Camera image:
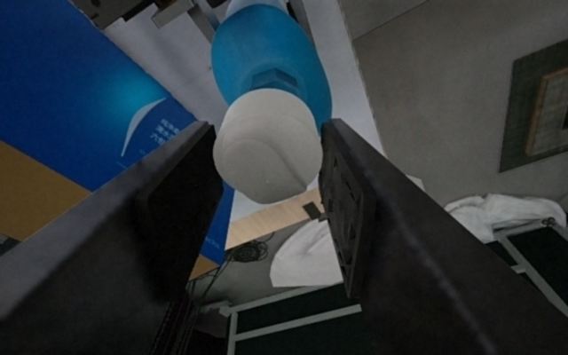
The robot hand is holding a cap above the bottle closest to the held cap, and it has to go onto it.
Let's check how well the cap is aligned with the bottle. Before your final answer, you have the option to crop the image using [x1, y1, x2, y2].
[160, 20, 380, 240]
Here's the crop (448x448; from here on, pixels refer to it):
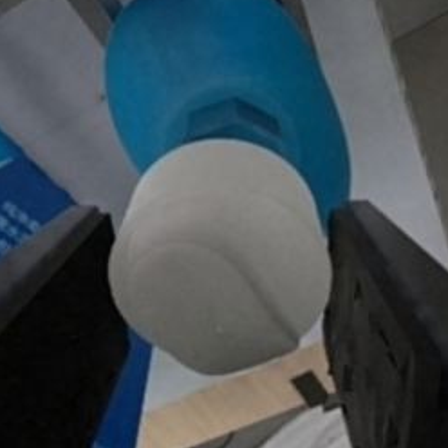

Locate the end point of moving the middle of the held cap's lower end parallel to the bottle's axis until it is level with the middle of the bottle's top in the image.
(222, 171)

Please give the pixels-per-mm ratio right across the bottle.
4.8

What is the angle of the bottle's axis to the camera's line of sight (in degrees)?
24

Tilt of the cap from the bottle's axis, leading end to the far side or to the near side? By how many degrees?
2° to the near side

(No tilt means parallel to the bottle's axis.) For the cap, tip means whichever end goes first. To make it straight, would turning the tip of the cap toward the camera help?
No

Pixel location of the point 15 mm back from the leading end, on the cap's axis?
(221, 286)

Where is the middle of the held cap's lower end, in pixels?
(223, 231)

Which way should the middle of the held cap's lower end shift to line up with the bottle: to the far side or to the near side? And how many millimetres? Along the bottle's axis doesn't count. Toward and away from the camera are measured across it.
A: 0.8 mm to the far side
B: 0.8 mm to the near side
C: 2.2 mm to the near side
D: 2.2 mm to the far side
D

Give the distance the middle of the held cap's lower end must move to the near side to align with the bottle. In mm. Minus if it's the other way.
-2.2

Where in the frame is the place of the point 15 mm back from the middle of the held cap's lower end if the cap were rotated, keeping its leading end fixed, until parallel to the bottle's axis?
(224, 282)

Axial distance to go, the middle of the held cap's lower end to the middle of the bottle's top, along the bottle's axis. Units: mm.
24.1 mm

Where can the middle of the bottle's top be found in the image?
(231, 181)
